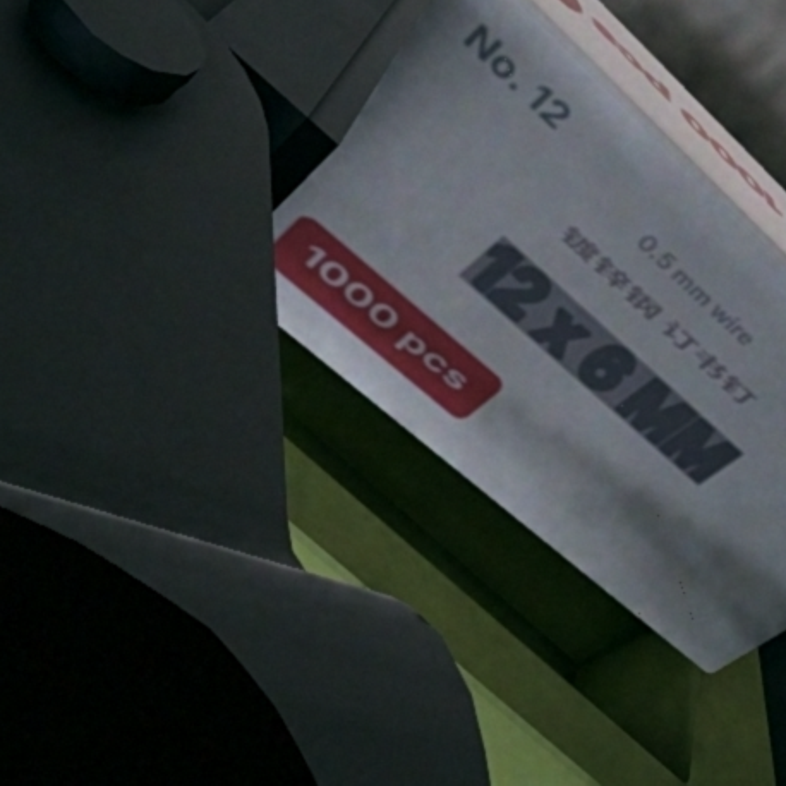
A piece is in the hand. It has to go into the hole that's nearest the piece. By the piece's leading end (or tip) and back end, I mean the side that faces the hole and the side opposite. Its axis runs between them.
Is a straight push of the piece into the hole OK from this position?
No. Swing the piece's back end 3° toward the bottom of the picture and 6° nearer to the camera, pivoting on its leading end. Twist it 4° clockwise, as seen from its back end. Then push it straight in.
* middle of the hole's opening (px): (456, 465)
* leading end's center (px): (480, 423)
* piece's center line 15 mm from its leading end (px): (613, 318)
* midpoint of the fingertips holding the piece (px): (625, 306)
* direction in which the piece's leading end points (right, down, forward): [-0.70, 0.61, 0.38]
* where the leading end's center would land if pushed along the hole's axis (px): (450, 445)
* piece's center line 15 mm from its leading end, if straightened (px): (611, 331)
